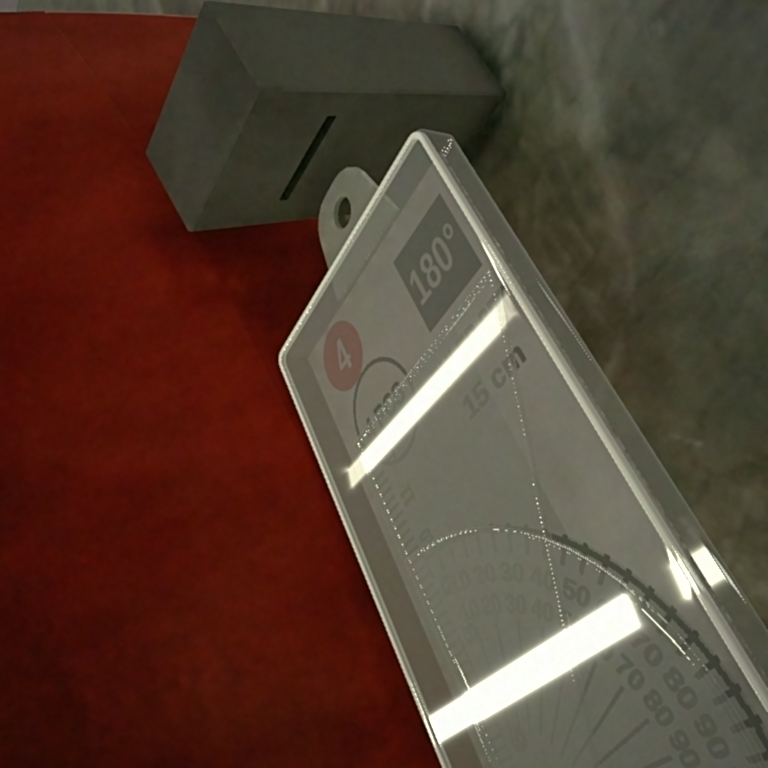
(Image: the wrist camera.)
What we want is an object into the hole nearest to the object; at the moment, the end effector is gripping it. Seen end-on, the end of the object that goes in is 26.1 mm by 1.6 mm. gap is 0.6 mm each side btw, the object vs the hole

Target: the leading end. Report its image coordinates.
(332, 187)
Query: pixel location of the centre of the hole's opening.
(306, 160)
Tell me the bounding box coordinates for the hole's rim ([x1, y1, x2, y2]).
[278, 115, 337, 200]
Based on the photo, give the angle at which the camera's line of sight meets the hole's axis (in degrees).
58
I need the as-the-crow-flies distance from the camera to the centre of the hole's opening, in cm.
20.0 cm
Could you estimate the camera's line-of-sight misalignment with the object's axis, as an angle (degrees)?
48
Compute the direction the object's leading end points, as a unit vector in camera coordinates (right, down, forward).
[-0.37, -0.80, 0.47]
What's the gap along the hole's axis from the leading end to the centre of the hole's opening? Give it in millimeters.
9.9 mm
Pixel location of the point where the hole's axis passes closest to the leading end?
(326, 192)
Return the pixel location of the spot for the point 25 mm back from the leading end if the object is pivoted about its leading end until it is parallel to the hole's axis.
(386, 274)
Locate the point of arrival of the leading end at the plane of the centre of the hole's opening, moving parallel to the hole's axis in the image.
(312, 155)
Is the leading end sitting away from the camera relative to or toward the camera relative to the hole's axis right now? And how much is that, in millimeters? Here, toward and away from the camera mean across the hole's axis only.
0.4 mm toward
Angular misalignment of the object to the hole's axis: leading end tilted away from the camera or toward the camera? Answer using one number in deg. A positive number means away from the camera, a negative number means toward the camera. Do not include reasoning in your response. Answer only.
12
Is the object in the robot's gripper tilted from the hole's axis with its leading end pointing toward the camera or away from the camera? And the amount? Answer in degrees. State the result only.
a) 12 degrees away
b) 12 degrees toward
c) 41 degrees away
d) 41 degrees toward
a
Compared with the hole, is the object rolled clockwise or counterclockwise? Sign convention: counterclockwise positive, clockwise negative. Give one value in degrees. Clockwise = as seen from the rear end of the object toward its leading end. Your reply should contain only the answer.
-2
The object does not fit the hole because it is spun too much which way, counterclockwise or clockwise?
clockwise
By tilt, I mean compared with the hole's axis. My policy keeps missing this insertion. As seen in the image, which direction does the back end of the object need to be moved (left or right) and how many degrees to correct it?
Right, 4 degrees
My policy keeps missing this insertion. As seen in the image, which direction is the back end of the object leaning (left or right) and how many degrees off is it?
Left, 4 degrees
